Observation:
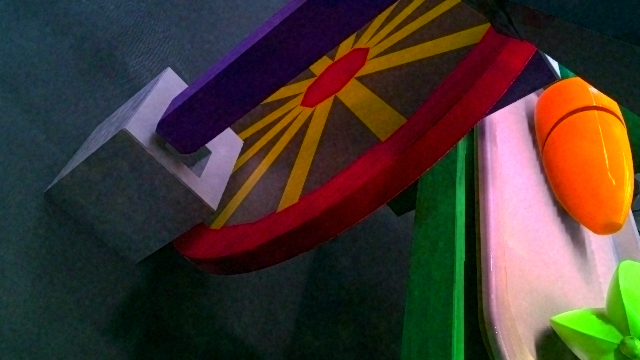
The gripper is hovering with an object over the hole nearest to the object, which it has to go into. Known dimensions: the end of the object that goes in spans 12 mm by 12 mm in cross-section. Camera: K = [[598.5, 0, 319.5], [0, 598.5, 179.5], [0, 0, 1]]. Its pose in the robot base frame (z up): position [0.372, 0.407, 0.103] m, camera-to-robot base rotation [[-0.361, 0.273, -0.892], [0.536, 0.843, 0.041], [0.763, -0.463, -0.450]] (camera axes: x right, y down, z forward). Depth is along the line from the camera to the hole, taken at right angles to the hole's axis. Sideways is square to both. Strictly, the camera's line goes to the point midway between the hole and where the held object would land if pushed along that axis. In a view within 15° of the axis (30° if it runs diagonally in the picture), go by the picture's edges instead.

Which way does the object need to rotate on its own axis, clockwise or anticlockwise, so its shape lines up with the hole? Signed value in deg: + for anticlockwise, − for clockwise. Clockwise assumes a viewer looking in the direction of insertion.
-1.3
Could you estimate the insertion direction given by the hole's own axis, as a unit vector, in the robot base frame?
[0.00, 0.00, -1.00]
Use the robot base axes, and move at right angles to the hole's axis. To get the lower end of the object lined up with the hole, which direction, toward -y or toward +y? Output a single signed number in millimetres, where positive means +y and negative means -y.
4.9
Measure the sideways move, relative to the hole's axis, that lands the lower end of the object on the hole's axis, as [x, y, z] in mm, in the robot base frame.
[-6.5, 4.9, 0.0]
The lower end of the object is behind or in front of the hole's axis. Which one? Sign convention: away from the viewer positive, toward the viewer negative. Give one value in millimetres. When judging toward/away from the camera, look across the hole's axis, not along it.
-5.6
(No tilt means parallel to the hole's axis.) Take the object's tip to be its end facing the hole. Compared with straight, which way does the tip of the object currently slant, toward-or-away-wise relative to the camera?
Away from the camera
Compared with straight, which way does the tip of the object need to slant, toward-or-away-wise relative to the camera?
Toward the camera
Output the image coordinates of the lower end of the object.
(173, 133)
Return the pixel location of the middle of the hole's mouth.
(189, 149)
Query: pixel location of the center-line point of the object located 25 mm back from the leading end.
(236, 83)
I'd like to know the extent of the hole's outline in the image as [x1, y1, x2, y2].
[164, 120, 212, 178]
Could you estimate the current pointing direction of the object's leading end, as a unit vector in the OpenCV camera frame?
[-0.75, 0.46, 0.48]
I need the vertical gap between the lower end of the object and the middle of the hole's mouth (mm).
2.9 mm
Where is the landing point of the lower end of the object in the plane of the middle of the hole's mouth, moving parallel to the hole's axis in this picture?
(166, 139)
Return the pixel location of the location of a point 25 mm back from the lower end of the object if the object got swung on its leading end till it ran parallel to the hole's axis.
(239, 83)
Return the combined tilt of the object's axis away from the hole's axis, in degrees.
2.2 degrees
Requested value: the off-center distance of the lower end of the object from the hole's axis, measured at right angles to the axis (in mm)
8.1 mm
